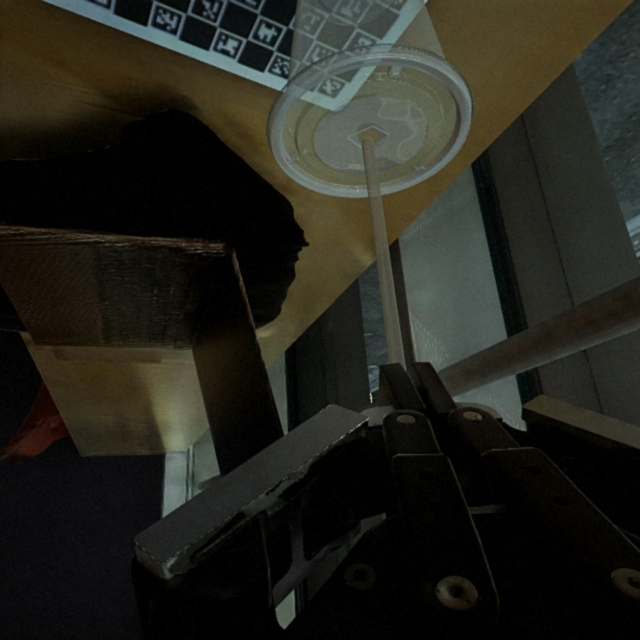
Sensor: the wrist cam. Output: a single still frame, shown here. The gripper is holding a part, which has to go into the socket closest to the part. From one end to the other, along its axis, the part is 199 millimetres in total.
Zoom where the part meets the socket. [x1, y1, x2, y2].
[320, 120, 430, 230]
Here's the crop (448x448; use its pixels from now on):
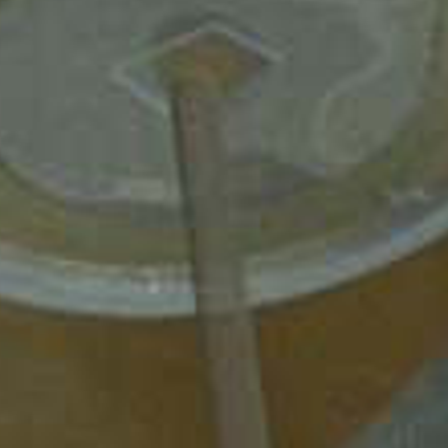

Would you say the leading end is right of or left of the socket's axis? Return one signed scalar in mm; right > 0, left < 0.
0.1

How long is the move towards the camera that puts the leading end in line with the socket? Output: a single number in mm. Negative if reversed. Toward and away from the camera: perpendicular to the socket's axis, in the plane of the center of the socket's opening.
-0.2

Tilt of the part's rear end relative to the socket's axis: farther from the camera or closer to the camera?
Closer

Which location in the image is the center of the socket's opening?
(191, 81)

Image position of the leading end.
(193, 88)

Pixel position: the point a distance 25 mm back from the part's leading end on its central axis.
(212, 231)

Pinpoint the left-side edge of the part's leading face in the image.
(168, 93)

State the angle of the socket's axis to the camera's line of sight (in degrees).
50

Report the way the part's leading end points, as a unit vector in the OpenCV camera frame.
[-0.04, -0.85, 0.52]

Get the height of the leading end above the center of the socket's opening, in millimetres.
1.3

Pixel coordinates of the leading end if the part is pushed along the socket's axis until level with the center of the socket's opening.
(191, 80)

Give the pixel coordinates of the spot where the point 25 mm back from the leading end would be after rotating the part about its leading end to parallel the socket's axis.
(214, 258)
